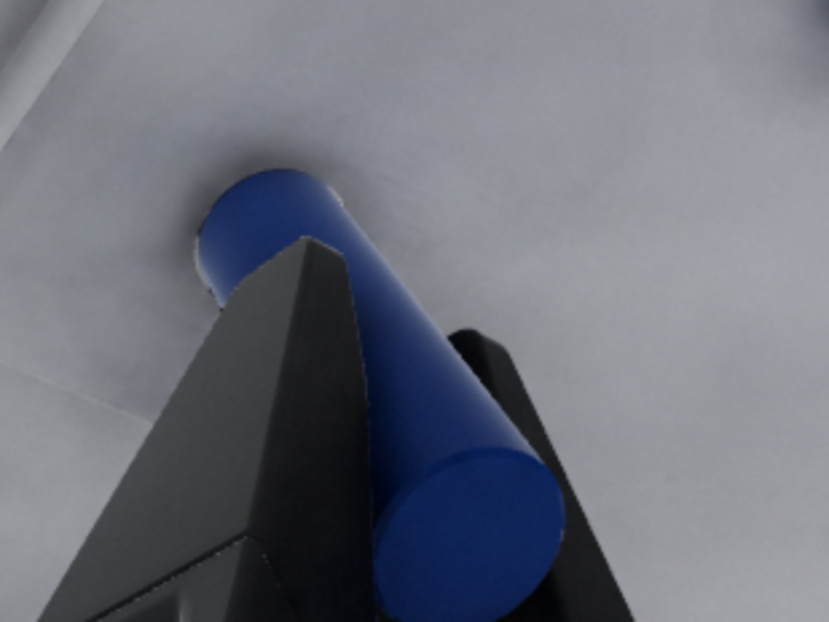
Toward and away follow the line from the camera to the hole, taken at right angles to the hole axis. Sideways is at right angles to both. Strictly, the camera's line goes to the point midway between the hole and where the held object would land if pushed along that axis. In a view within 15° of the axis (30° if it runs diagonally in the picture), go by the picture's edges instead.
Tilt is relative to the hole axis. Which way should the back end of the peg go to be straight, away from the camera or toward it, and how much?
Away from the camera, 2.9 degrees.
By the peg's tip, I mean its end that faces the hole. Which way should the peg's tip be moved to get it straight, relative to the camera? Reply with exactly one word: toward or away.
toward
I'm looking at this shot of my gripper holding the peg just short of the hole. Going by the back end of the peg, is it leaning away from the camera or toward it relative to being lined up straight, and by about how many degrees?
Toward the camera, 2.9°
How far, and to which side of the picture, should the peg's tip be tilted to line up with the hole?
3.2° to the right
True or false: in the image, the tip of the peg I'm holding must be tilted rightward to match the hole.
True
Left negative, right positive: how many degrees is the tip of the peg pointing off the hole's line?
-3.2°
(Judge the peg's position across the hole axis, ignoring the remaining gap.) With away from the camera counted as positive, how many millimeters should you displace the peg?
3.2 mm
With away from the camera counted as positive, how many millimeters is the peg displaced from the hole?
-3.2 mm
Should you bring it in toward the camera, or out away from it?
Out away from it
